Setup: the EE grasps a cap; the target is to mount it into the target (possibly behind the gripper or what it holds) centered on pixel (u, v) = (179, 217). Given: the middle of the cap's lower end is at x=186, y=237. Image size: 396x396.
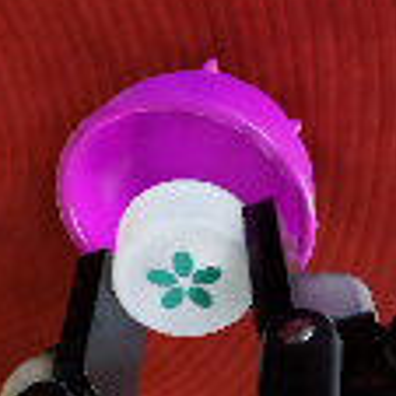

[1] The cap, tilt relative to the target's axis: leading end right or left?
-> Left
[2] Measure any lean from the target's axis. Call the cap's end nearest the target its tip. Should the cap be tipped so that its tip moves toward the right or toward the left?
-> Its tip should move toward the right.
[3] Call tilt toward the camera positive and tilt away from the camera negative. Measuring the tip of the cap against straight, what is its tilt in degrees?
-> -7°
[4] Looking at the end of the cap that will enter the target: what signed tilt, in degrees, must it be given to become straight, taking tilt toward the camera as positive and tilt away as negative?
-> 7°
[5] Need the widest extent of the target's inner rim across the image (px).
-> 241
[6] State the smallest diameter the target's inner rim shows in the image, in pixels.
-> 188
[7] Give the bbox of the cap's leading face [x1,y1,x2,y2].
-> [118, 178, 255, 291]
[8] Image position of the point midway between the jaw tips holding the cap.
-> x=190, y=258
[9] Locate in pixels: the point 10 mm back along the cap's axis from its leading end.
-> x=185, y=264
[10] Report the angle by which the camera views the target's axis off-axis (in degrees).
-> 39
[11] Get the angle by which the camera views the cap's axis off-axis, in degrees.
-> 35
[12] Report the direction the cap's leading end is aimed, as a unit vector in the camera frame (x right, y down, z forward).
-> [0.03, -0.53, 0.84]
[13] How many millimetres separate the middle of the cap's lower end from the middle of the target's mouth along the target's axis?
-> 5.7 mm
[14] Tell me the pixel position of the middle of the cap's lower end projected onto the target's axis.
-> x=173, y=232
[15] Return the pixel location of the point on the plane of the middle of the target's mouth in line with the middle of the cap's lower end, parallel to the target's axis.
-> x=193, y=222
